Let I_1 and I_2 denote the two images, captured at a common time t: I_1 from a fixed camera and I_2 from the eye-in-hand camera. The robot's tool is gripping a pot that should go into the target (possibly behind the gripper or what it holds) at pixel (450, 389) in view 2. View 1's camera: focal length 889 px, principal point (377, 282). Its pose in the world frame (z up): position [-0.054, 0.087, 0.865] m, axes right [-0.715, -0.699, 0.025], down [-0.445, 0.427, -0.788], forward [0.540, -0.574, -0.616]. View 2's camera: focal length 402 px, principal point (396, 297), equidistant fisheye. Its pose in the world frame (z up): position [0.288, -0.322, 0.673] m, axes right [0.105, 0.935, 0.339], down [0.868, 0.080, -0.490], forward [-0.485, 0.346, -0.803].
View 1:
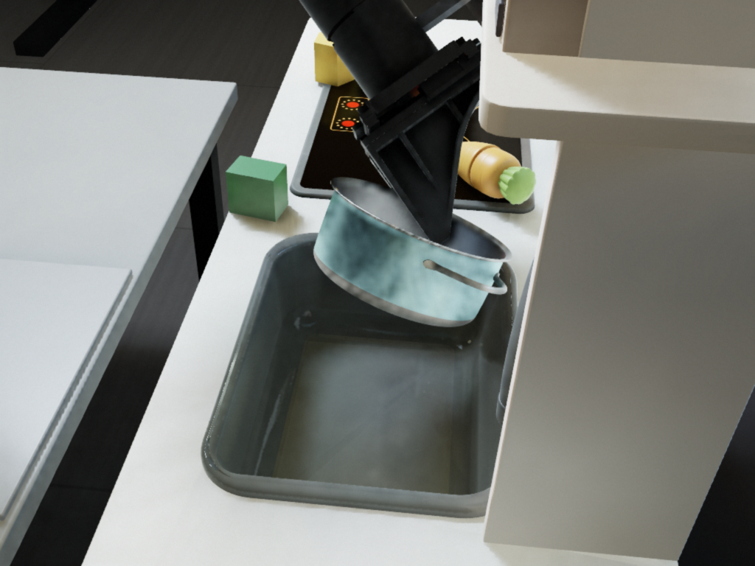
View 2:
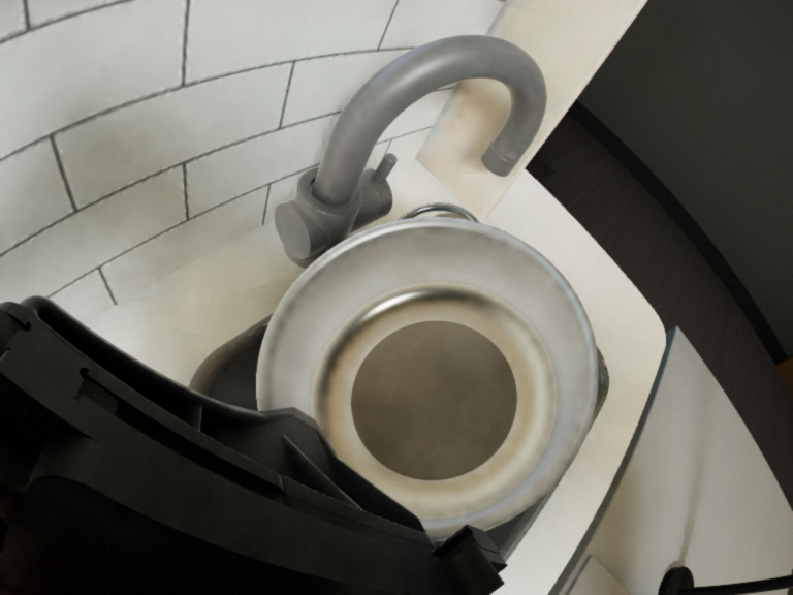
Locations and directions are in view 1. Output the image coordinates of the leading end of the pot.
(390, 292)
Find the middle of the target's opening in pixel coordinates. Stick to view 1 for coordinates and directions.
(376, 344)
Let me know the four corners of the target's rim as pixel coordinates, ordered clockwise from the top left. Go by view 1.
(278, 233), (506, 250), (513, 501), (200, 471)
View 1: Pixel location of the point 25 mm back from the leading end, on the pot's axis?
(405, 257)
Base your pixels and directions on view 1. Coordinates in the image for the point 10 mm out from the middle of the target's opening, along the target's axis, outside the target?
(376, 332)
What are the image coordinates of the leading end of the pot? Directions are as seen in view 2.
(432, 396)
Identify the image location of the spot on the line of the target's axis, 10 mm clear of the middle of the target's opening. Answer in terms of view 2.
(458, 383)
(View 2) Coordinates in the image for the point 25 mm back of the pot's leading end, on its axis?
(427, 381)
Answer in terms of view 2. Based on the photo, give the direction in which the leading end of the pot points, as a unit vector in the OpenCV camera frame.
[0.16, 0.48, 0.86]
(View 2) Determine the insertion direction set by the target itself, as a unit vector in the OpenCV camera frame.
[-0.34, 0.49, 0.80]
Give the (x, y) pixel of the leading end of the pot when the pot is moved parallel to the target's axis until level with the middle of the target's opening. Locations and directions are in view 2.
(413, 409)
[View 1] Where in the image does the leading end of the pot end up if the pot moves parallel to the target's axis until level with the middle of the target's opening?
(389, 320)
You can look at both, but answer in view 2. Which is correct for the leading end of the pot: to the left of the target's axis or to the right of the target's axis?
left
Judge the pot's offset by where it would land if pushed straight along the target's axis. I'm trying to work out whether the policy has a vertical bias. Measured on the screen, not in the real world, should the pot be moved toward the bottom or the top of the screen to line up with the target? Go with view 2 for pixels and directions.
Top
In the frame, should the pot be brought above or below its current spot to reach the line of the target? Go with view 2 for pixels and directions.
Above
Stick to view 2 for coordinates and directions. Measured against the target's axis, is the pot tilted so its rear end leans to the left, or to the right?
left
